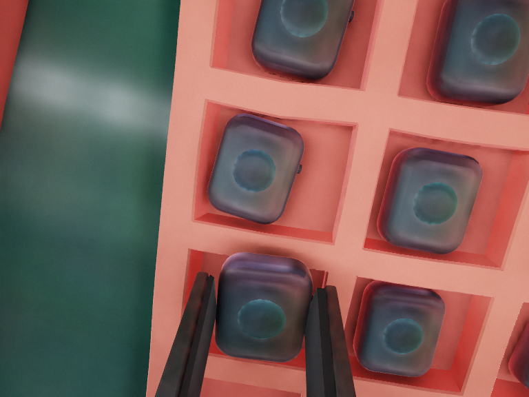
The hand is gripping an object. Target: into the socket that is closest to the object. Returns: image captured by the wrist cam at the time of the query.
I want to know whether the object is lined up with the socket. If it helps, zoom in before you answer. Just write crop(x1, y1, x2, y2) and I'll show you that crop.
crop(130, 127, 400, 397)
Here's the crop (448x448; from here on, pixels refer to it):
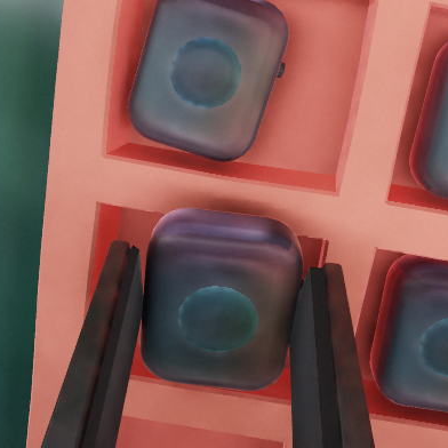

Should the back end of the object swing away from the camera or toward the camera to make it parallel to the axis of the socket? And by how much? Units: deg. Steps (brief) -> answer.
Leading end at (220, 288)
10 mm back along its center line: (218, 313)
If it were straight, that would be at (218, 308)
The difference has a component of 4.9 px away from the camera
At about 3.63 px/mm, that's 4.9 / 3.63 = 1.3 mm
Its back end leans asin(1.3 / 10) = 7° that way, so its leading end points toward the camera
=> Toward, 7°

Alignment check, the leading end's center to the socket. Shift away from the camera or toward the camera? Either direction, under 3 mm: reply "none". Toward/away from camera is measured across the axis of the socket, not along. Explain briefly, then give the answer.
Leading end at (220, 288), socket at (200, 307)
Gap along the axis ≈ 10.9 mm
Pushed straight in, it lands at (221, 268)
Its miss has a component of 40.5 px toward the camera
Scale that way ≈ 3.09 px/mm
Offset = 40.5 / 3.09 = 13.1 mm
=> Away

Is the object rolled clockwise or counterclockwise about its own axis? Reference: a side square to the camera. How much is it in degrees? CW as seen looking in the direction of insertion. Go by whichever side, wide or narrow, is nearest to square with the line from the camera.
Clockwise, 3°

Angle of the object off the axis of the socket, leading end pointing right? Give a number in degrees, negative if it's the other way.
-1

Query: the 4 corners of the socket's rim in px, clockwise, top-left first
(100, 202), (329, 240), (295, 405), (80, 368)

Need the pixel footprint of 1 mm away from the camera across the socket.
3.0

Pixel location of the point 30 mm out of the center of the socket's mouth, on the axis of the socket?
(189, 378)

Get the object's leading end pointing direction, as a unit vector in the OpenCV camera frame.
[0.04, -0.29, 0.95]
